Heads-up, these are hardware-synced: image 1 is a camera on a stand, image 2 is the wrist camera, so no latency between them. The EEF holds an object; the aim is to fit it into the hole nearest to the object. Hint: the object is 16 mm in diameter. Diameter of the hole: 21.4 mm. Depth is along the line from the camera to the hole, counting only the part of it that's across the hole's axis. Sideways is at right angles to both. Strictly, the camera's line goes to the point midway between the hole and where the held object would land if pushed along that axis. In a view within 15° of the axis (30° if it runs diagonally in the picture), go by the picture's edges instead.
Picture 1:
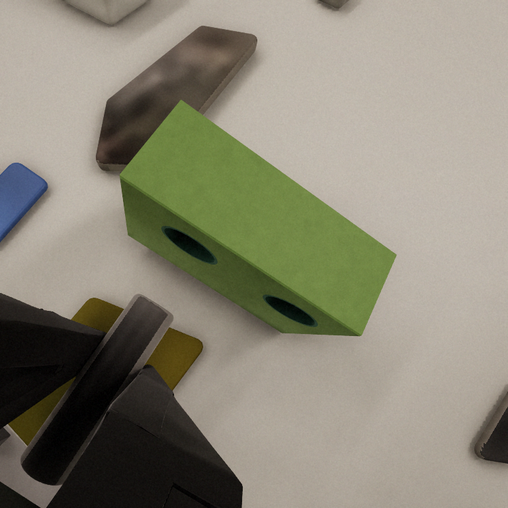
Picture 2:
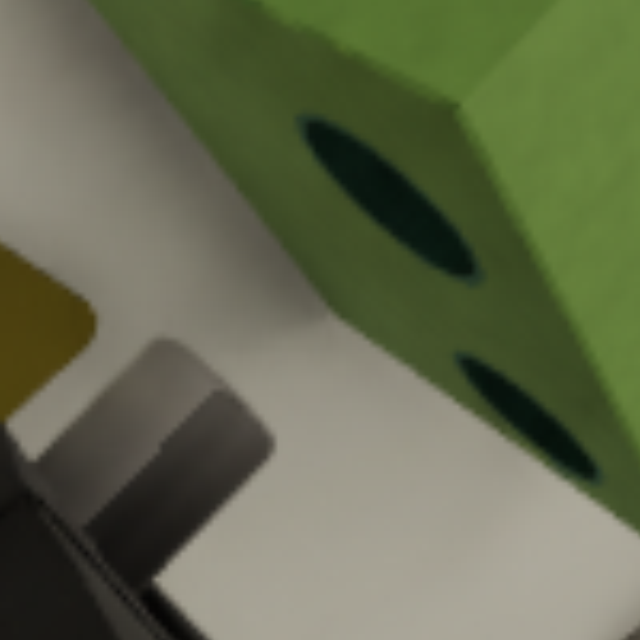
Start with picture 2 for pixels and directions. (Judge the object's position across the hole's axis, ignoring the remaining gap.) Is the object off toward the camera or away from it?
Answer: away

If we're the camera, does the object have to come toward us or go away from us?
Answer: toward us

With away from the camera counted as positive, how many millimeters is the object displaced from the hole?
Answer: 2.1 mm
